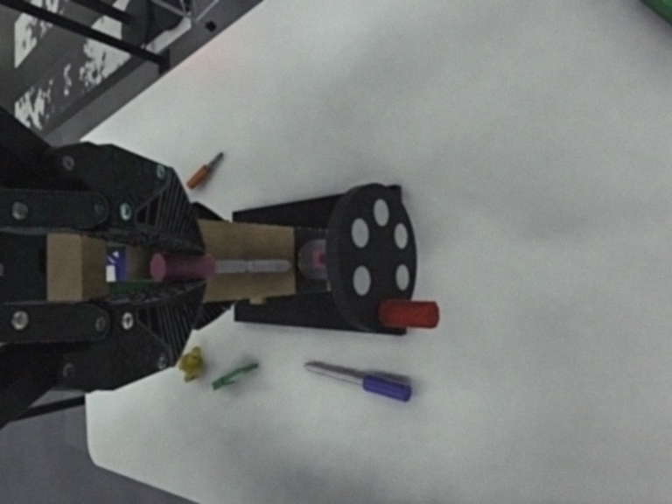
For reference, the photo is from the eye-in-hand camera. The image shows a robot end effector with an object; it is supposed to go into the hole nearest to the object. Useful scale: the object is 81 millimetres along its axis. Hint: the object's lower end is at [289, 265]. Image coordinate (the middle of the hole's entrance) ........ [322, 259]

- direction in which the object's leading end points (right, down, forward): [0.61, 0.01, 0.79]
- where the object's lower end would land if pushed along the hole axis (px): [323, 264]
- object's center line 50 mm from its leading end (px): [217, 266]
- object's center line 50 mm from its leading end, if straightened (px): [216, 266]
